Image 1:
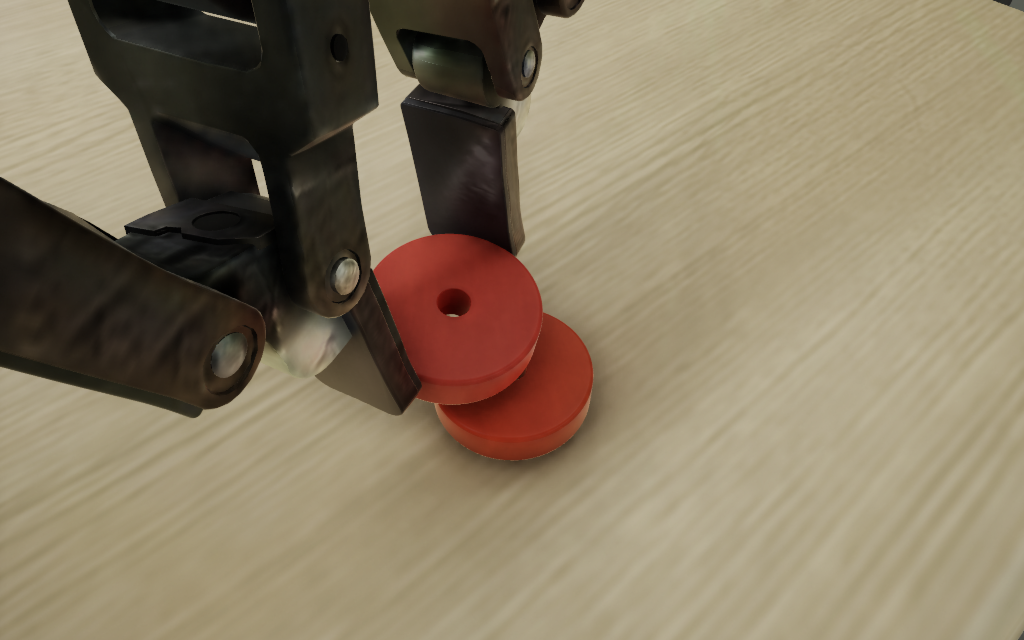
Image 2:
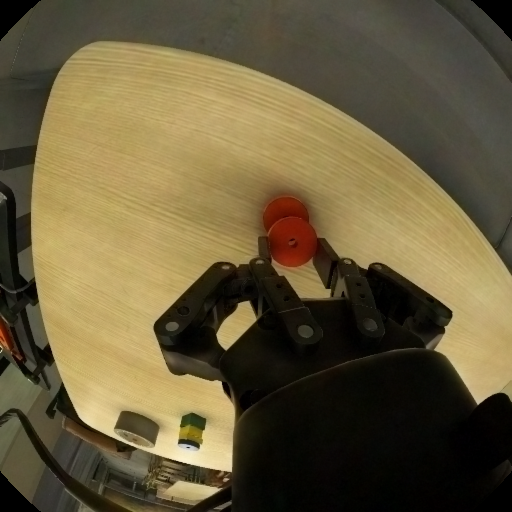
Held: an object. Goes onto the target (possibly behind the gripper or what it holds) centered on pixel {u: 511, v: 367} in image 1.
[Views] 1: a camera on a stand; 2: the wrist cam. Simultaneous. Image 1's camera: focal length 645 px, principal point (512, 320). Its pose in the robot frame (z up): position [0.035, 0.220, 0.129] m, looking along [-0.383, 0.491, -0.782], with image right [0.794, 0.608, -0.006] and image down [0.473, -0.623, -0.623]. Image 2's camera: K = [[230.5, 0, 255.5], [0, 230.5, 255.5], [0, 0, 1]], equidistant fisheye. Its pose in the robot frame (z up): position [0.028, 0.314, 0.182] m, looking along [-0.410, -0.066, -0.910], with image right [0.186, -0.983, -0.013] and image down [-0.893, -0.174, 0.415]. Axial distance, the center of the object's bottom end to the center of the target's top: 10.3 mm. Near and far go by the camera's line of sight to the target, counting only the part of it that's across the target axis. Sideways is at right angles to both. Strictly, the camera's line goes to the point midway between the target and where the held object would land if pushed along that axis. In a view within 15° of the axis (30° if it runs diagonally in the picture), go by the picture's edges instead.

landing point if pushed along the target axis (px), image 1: (455, 355)
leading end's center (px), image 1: (451, 327)
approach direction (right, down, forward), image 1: [0.01, 0.62, 0.78]
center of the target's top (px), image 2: (286, 220)
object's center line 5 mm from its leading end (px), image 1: (452, 315)
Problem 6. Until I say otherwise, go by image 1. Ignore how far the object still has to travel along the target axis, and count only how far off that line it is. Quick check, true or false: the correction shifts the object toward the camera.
True
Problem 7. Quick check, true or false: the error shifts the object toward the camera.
False
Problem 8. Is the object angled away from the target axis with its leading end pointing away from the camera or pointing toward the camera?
away
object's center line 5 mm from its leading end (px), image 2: (292, 241)
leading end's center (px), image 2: (291, 240)
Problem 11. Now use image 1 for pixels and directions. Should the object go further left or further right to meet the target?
right
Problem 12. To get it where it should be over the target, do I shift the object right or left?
right
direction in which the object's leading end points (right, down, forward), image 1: [-0.13, 0.53, 0.84]
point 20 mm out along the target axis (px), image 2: (289, 228)
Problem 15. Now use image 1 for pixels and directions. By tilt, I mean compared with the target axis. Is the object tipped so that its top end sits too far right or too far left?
right
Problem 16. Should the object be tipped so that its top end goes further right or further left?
left
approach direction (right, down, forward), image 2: [0.01, -0.41, 0.91]
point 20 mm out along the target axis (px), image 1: (511, 309)
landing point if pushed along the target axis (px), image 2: (289, 236)
